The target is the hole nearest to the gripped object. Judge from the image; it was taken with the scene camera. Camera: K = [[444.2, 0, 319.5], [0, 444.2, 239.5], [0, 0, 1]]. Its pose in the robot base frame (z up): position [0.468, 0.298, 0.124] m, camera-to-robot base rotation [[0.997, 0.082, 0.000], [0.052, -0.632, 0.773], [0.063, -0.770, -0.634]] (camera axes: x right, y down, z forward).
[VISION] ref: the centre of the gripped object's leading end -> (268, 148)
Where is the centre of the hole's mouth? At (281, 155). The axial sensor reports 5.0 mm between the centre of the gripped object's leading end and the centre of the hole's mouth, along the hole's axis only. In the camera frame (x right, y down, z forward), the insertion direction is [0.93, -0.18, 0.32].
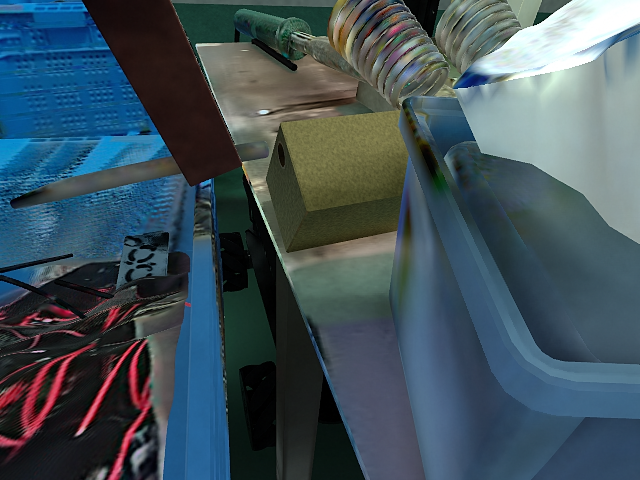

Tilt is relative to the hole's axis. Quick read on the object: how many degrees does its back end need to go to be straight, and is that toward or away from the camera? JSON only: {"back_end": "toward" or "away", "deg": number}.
{"back_end": "toward", "deg": 3}
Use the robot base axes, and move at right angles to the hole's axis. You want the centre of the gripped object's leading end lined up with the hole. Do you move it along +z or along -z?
-z
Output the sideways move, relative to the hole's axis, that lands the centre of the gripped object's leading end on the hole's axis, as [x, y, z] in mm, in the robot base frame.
[-0.2, 0.4, -3.6]
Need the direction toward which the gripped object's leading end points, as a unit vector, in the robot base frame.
[0.91, 0.40, 0.09]
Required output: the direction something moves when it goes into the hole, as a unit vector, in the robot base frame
[0.91, 0.41, 0.00]
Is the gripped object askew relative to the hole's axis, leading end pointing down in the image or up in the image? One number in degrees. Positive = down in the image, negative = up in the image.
-4
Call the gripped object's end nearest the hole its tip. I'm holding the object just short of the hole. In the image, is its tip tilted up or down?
Up
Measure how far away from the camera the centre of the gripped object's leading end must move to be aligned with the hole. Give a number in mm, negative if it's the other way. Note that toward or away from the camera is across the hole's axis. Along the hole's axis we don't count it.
2.1
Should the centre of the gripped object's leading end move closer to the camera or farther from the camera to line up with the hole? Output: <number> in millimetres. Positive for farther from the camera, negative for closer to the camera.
2.1
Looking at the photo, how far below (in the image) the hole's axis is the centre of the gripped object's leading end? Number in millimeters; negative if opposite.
-3.0
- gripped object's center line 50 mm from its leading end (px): (125, 176)
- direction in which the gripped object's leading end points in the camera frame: [0.94, -0.24, 0.25]
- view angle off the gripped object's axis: 79 degrees
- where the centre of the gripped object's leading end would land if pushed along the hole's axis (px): (281, 146)
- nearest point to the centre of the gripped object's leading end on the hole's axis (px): (268, 156)
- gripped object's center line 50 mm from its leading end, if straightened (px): (122, 166)
